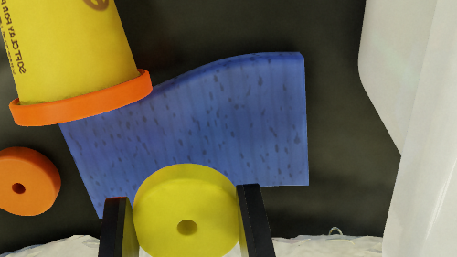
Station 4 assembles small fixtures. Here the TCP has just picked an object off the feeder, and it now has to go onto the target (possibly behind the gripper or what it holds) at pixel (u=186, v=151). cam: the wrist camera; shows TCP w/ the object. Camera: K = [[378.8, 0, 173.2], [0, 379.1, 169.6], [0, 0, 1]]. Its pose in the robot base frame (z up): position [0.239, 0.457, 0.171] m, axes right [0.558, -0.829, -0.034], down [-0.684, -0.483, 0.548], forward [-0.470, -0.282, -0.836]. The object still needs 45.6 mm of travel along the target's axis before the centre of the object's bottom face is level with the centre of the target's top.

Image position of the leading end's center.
[187, 206]
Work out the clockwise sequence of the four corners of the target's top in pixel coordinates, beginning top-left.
[45, 113], [302, 47], [315, 185], [102, 226]
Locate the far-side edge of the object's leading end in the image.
[186, 245]
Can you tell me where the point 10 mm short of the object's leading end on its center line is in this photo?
[187, 226]
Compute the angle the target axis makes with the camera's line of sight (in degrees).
30
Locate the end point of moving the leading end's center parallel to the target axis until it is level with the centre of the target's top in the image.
[187, 142]
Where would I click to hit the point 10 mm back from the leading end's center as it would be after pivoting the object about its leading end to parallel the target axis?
[186, 226]
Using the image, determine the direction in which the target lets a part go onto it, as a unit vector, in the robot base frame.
[0.00, 0.00, -1.00]
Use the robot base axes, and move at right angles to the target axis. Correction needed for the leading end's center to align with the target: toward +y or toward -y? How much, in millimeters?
2.4 mm -y
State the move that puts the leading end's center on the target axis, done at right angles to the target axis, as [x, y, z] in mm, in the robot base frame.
[-4.0, -2.4, 0.0]
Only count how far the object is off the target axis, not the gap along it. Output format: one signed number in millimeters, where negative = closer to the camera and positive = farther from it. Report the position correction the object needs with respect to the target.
4.6
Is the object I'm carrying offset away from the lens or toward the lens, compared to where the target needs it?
It's offset toward the lens.
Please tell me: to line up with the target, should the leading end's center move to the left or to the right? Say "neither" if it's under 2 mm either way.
neither
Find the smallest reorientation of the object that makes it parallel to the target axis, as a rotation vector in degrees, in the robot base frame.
[0, -1, 0]
